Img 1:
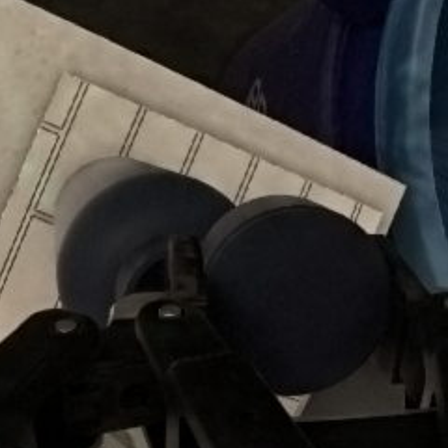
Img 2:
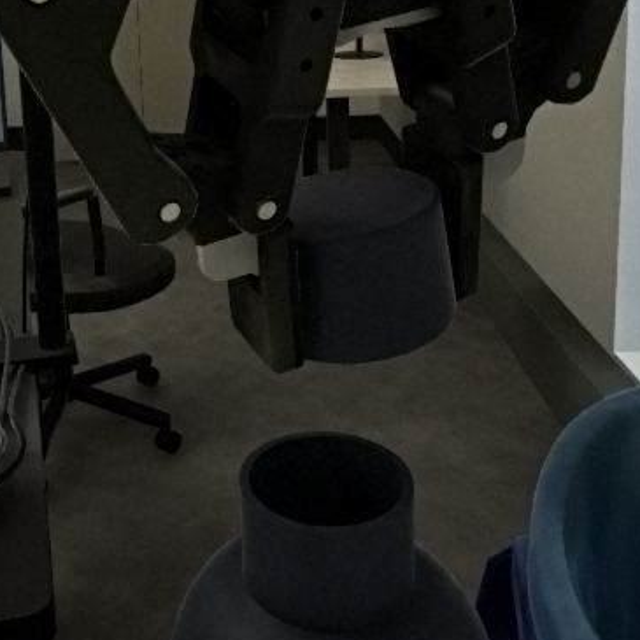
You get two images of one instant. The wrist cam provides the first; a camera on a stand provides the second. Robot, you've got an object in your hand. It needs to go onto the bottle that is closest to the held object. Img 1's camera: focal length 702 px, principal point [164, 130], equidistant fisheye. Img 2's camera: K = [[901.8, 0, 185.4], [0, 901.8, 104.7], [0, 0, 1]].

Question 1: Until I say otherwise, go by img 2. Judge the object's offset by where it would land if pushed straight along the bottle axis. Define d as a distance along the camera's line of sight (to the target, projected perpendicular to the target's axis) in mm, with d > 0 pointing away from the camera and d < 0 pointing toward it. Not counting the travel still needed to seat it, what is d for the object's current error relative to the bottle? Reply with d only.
21

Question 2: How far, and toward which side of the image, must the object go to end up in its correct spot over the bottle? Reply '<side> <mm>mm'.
left 8mm

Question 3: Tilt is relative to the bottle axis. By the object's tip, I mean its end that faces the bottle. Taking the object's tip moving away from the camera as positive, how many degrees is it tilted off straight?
5°

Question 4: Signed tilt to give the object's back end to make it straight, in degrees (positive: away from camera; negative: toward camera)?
+5°

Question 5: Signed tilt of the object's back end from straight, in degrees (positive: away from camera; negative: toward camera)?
-5°

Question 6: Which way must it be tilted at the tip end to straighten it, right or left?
left
